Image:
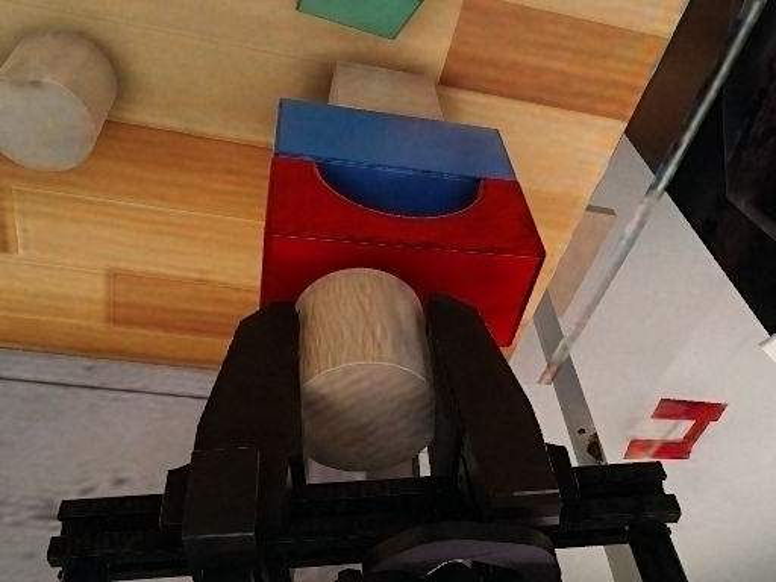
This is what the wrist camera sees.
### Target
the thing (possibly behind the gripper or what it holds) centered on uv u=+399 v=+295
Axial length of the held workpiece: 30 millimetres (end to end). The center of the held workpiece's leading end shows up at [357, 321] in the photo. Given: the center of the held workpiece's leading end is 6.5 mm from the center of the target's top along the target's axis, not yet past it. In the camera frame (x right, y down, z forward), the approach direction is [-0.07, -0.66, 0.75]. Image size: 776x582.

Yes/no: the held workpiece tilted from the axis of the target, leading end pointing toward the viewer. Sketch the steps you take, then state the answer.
If it were straight, the held workpiece would be seen about 44° from end-on
It's seen about 38° from end-on
Its rear end leans 44 - 38 = 6° toward the viewer, so its leading end points away from the viewer
Answer: no

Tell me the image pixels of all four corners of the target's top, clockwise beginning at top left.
[264, 230], [549, 255], [512, 350], [257, 334]

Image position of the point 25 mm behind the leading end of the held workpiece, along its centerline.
[364, 404]

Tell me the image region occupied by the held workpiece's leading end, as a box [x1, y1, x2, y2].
[291, 266, 423, 370]

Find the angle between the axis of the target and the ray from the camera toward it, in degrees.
42°

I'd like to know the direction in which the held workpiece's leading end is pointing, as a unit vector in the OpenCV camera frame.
[-0.08, -0.59, 0.81]

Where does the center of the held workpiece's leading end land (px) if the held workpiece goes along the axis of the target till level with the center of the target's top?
[356, 300]
